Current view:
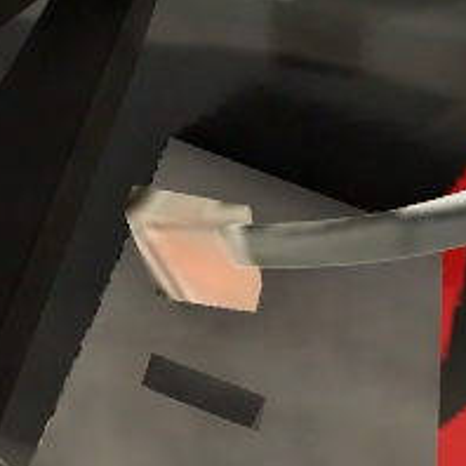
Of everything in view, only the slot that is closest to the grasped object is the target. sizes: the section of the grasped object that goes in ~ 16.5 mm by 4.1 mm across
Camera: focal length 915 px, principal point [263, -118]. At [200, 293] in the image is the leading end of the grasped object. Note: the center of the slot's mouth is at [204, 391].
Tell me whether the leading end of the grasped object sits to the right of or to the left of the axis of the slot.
left

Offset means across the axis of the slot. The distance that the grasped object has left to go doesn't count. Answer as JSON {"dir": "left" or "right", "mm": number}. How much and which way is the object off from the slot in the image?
{"dir": "left", "mm": 5.8}

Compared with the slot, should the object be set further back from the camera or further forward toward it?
Further forward

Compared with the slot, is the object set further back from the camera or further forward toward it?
Further back

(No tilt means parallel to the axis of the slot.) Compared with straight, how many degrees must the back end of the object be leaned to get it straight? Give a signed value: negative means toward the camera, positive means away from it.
+10°

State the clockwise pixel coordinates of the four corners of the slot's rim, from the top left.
[151, 352], [266, 397], [258, 432], [140, 385]

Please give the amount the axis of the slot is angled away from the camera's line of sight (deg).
34°

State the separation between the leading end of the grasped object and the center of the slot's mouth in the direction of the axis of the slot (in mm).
13.4 mm

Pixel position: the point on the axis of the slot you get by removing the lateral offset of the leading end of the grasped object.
[229, 334]

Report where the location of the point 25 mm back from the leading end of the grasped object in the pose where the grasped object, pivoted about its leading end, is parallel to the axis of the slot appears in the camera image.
[250, 171]

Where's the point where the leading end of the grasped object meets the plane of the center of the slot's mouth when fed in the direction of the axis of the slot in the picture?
[177, 350]

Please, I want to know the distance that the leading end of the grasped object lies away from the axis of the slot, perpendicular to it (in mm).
7.0 mm
